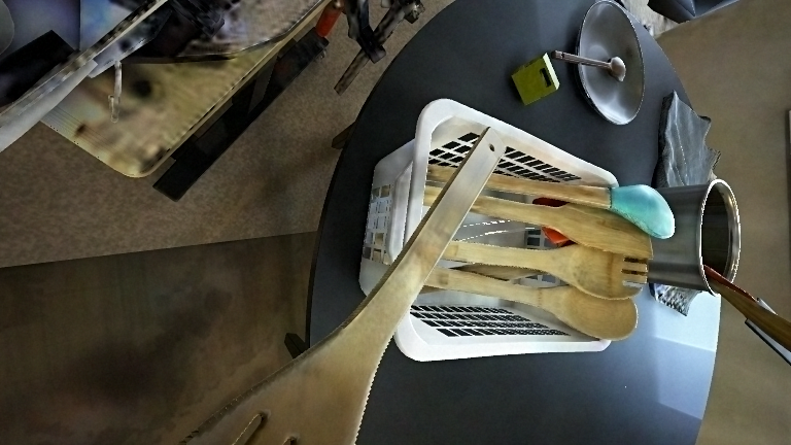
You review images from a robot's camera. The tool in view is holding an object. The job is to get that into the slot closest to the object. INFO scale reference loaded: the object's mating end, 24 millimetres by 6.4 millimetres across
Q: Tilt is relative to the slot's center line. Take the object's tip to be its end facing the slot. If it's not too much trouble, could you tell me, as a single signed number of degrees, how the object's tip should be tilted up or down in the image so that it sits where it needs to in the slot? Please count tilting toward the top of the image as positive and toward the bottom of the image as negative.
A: -4°
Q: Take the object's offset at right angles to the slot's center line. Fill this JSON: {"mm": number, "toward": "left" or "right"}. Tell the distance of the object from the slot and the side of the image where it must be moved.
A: {"mm": 10.6, "toward": "right"}
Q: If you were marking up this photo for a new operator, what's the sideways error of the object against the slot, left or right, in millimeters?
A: Left, 10.6 mm
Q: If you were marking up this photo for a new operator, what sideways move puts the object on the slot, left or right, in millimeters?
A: Right, 10.6 mm
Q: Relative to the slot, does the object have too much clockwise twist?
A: No.
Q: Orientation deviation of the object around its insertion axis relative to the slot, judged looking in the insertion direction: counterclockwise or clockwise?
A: counterclockwise
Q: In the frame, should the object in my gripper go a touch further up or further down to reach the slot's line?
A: down
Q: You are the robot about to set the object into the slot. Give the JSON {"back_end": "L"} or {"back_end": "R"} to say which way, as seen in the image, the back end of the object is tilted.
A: {"back_end": "L"}
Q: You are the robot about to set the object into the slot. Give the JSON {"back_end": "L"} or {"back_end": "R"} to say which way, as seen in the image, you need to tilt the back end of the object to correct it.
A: {"back_end": "R"}
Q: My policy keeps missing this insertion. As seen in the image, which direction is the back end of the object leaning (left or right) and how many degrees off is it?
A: Left, 3 degrees
